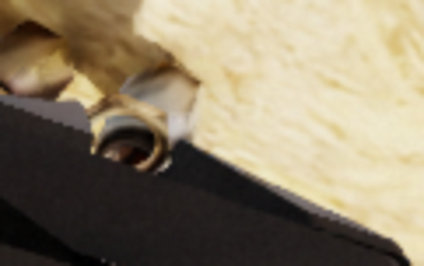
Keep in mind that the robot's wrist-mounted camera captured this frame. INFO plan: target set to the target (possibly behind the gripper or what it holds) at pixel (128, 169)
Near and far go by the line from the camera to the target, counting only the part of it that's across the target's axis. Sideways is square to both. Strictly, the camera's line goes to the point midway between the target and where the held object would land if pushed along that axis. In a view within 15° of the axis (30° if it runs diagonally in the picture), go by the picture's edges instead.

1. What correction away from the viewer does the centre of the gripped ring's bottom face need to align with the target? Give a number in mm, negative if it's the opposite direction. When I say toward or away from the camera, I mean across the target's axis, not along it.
11
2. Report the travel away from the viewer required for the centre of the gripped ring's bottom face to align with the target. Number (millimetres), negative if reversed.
11
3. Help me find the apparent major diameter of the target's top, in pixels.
76
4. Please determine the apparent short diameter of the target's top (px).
60
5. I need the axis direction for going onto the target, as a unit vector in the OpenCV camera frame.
[0.26, -0.44, 0.86]
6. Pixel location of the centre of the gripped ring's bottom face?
[121, 139]
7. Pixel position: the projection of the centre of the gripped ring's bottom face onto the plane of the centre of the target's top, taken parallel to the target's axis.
[125, 132]
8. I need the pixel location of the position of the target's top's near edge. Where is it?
[144, 142]
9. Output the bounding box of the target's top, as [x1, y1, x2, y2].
[92, 137, 165, 200]
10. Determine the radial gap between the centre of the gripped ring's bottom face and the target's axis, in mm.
12
